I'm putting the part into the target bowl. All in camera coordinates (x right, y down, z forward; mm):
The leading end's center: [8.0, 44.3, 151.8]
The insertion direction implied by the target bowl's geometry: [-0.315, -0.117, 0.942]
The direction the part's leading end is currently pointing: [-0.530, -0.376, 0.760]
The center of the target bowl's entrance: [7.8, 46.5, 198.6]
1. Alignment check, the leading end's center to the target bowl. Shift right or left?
Right
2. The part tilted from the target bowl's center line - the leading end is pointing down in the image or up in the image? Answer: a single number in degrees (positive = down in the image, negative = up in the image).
-16
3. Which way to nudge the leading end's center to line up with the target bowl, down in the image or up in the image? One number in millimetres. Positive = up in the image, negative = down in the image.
-8.0
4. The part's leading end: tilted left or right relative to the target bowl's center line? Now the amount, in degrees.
Left, 15°
